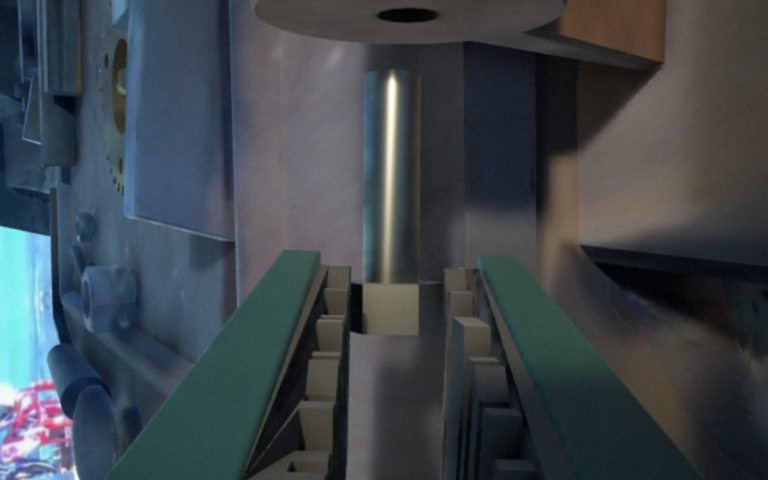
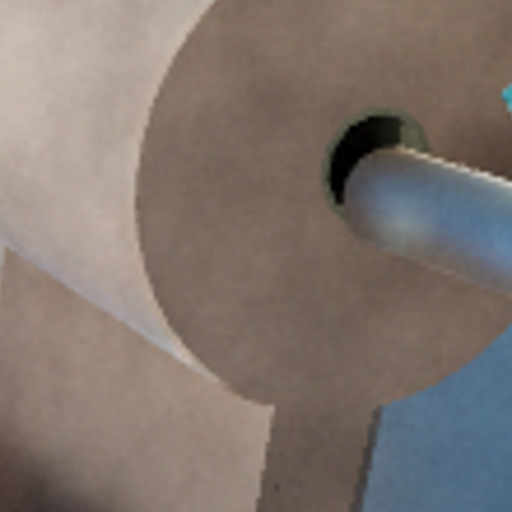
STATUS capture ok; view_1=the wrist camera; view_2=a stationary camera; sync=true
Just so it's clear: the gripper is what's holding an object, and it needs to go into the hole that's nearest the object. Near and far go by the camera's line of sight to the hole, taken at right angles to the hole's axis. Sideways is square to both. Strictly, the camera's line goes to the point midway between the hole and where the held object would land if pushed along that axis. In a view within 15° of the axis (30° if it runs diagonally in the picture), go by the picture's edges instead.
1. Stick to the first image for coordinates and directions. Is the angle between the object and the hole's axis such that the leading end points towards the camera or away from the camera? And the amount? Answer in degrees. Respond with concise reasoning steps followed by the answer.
If it were straight, the object would be seen about 82° from end-on
It's seen about 77° from end-on
Its back end leans 82 - 77 = 5° towards the camera, so its leading end points away from the camera
Final answer: 5 degrees away
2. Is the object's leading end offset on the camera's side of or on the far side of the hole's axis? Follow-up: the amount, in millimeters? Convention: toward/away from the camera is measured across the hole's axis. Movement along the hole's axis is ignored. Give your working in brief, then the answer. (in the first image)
The first image: leading end at (392, 75), hole at (408, 15)
The second image: leading end at (385, 196), hole at (376, 166)
Let g be the gap along the axis, d the offset away from the first image's camera, and s the offset to the right in the first image
s ≈ -1.6 mm
In the first image it looks 6.1 mm out along the axis: 0.98 g + 0.22 d = 6.1
In the second image it looks 1.3 mm across the axis (down is positive): 0.9 d + 0.43 s = 1.3
Solving: g = 5.7 mm, d = 2.2 mm
Final answer: 2.2 mm to the far side
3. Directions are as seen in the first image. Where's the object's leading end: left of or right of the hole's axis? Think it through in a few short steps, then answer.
Leading end at (392, 75), hole at (408, 15)
Gap along the axis ≈ 5.8 mm
Pushed straight in, it lands at (392, 20)
Its miss has a component of 15.7 px left
Scale that way ≈ 9.58 px/mm
Offset = 15.7 / 9.58 = 1.6 mm
Final answer: left
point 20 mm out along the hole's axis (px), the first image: (407, 210)
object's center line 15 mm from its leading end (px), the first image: (391, 216)
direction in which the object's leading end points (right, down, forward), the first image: [0.01, -1.00, 0.00]
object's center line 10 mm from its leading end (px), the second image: (487, 231)
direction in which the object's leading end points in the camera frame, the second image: [-0.70, -0.17, 0.69]
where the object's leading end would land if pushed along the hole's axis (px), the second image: (335, 171)
